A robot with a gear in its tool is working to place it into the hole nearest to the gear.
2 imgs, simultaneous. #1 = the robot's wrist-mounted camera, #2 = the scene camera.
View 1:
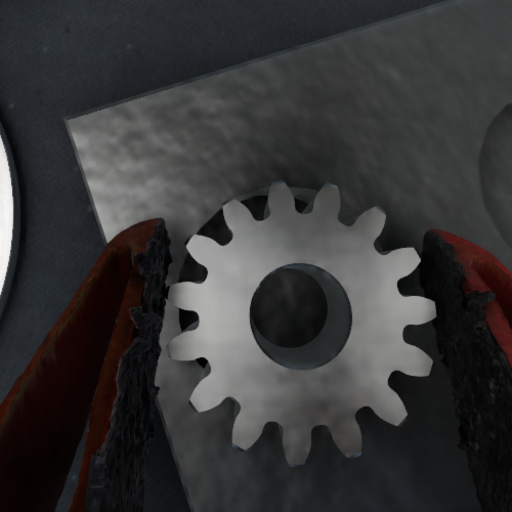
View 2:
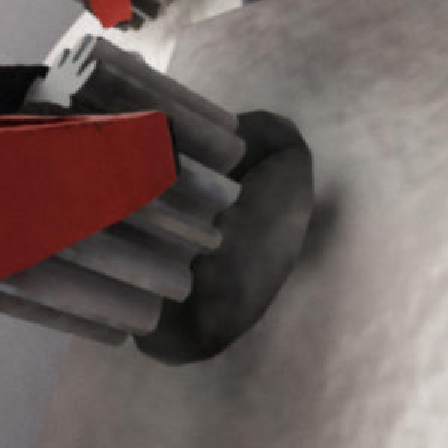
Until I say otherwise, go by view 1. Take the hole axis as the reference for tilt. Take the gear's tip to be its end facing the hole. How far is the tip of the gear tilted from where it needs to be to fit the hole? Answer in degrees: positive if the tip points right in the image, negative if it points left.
+9°
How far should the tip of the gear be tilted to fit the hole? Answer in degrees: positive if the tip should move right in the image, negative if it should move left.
-9°
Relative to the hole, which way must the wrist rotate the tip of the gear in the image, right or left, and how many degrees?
Left, 9 degrees
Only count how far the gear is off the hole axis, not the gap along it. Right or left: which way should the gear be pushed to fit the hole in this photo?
It should be pushed to the right.
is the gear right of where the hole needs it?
no
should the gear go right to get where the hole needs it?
yes
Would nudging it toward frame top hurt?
No
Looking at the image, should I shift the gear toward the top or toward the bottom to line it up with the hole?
Shift it toward the top of the image.
